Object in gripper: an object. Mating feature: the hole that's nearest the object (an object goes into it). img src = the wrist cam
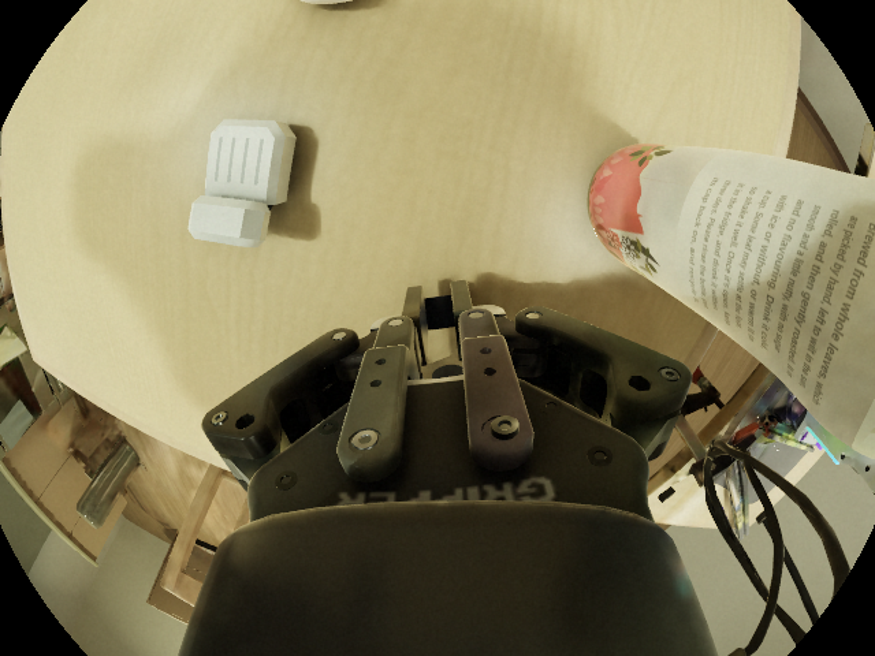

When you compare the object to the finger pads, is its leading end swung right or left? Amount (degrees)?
1° right

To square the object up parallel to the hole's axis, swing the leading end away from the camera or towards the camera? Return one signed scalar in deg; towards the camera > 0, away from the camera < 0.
-25

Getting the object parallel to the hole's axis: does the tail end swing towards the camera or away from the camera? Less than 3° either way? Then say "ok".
towards

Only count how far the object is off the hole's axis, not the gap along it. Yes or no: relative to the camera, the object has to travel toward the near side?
Yes

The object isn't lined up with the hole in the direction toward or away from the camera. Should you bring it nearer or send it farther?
Nearer

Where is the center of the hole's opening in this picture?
[449, 374]

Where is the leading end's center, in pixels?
[443, 327]

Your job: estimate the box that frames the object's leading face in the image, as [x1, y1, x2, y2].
[426, 325, 459, 330]

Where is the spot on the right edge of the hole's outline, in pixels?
[466, 371]

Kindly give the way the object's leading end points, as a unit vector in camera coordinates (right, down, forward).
[0.14, 0.99, 0.05]

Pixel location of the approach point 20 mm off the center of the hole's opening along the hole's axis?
[444, 339]

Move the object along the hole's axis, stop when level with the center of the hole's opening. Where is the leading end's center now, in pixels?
[448, 365]
